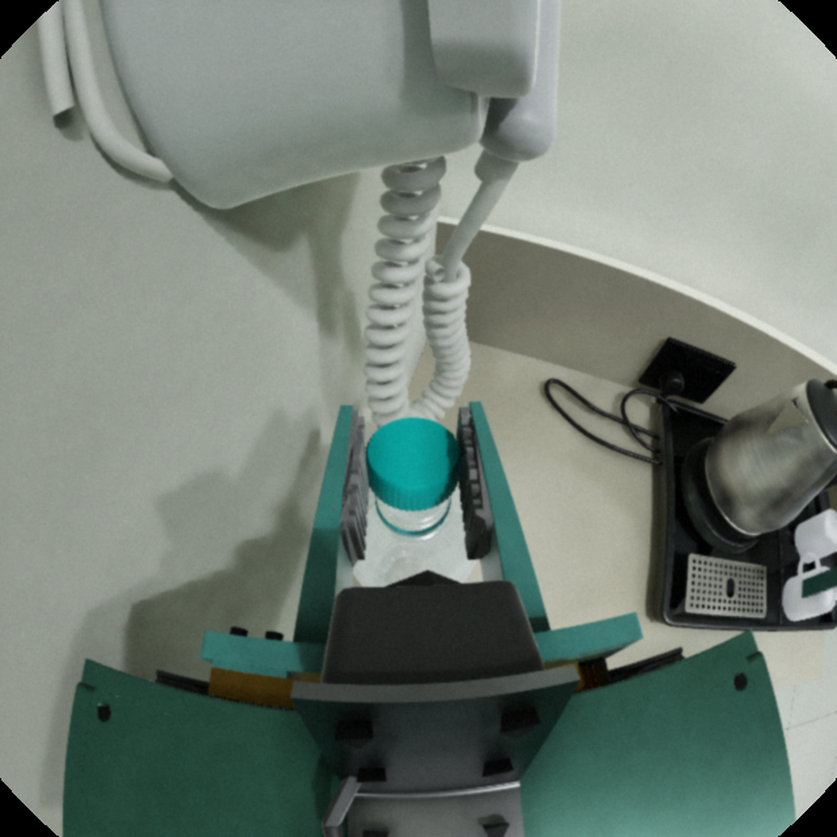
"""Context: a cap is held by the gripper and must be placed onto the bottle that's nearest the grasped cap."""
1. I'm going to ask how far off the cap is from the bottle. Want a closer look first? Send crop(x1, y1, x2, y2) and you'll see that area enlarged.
crop(330, 390, 490, 550)
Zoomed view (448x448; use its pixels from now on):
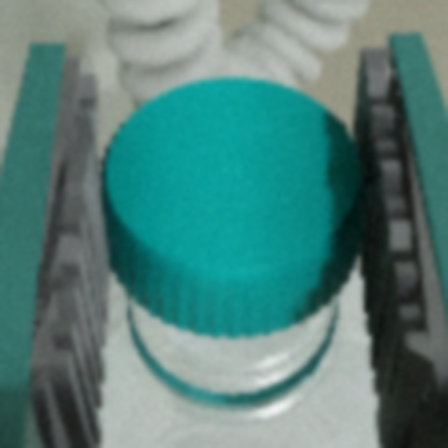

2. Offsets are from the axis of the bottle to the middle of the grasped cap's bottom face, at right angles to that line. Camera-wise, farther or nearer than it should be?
Farther

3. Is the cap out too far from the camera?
Yes

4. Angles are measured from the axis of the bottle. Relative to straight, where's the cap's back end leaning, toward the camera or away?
It's leaning away from the camera.

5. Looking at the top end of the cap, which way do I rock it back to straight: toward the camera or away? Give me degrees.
Toward the camera, 14°
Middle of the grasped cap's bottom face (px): (233, 229)
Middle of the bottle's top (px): (233, 272)
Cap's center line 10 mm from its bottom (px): (232, 177)
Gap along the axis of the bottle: 10.2 mm
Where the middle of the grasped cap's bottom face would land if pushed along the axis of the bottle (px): (232, 260)
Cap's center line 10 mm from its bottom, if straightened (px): (234, 194)
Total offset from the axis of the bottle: 1.8 mm
